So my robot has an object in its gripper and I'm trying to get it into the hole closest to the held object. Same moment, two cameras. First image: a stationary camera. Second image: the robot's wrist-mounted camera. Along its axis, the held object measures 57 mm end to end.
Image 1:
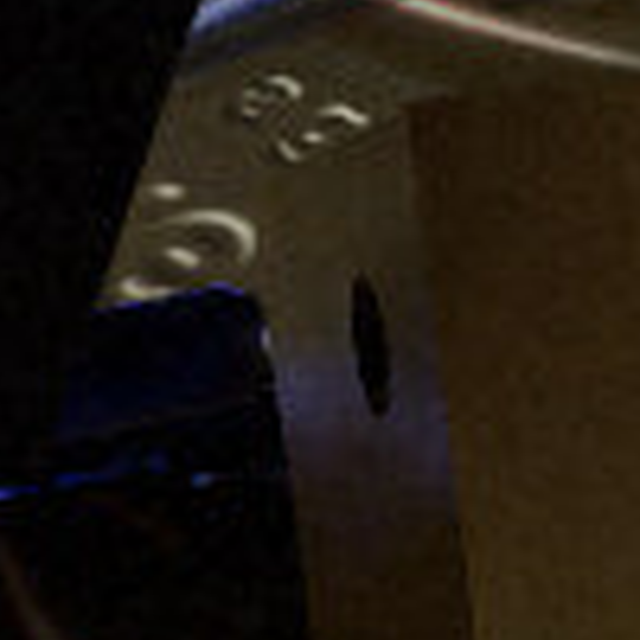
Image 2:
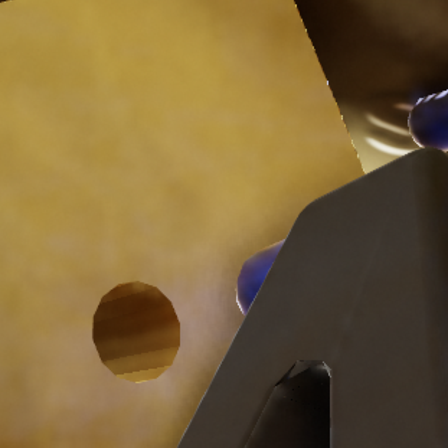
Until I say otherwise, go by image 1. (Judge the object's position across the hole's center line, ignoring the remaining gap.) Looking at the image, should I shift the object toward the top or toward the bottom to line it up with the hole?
Shift it toward the bottom of the image.
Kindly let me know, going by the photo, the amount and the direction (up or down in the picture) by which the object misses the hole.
Up, 1.3 mm
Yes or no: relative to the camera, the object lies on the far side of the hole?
Yes
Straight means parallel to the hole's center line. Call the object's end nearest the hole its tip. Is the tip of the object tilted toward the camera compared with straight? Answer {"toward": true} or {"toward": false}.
{"toward": true}
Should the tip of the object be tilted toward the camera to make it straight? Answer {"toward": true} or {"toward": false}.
{"toward": false}
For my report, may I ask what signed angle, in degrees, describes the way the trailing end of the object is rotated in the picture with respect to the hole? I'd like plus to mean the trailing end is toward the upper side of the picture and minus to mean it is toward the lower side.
-4°
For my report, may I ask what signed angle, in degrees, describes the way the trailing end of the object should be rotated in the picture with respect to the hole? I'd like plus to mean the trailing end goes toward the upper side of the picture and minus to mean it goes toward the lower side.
+4°
